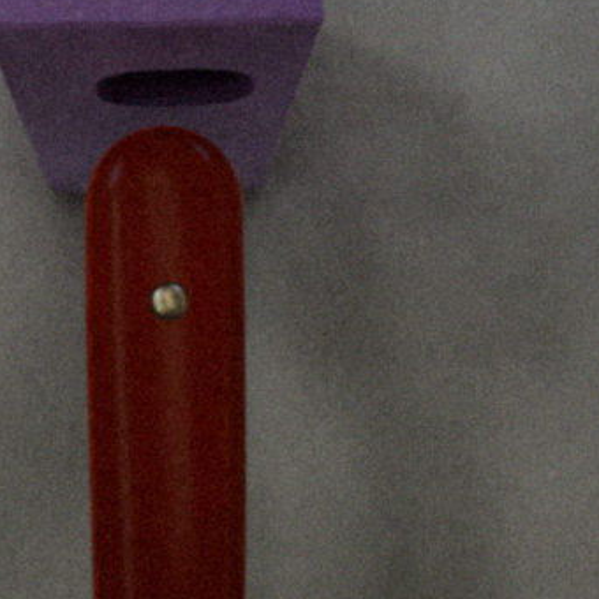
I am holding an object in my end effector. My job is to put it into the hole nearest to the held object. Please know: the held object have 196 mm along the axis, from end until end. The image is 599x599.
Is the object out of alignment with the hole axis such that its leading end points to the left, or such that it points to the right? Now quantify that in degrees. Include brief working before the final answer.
Leading end at (163, 128)
30 mm back along its center line: (168, 396)
If it were straight, that would be at (171, 396)
The difference has a component of 3.3 px to the left
At about 9.73 px/mm, that's 3.3 / 9.73 = 0.3 mm
Its tail end leans asin(0.3 / 30) = 1° that way, so its leading end points to the right
Final answer: 1 degree right
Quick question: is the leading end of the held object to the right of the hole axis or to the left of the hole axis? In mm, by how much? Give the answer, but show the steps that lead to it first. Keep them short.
Leading end at (163, 128), hole at (175, 89)
Gap along the axis ≈ 7.1 mm
Pushed straight in, it lands at (161, 71)
Its miss has a component of 13.5 px to the left
Scale that way ≈ 8.38 px/mm
Offset = 13.5 / 8.38 = 1.6 mm
Final answer: 1.6 mm left
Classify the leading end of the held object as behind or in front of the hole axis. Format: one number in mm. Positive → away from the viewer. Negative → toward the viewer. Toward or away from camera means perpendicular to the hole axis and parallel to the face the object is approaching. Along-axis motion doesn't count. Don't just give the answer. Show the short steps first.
Leading end at (163, 128), hole at (175, 89)
Gap along the axis ≈ 7.1 mm
Pushed straight in, it lands at (161, 71)
Its miss has a component of 17.9 px toward the viewer
Scale that way ≈ 3.39 px/mm
Offset = 17.9 / 3.39 = 5.3 mm
Final answer: -5.3
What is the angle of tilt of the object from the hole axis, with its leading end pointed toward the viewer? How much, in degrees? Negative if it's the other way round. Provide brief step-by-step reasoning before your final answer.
If it were straight, the object would be seen about 69° from end-on
It's seen about 73° from end-on
Its tail end leans 73 - 69 = 4° away from the viewer, so its leading end points toward the viewer
Final answer: +4
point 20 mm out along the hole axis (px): (181, 249)
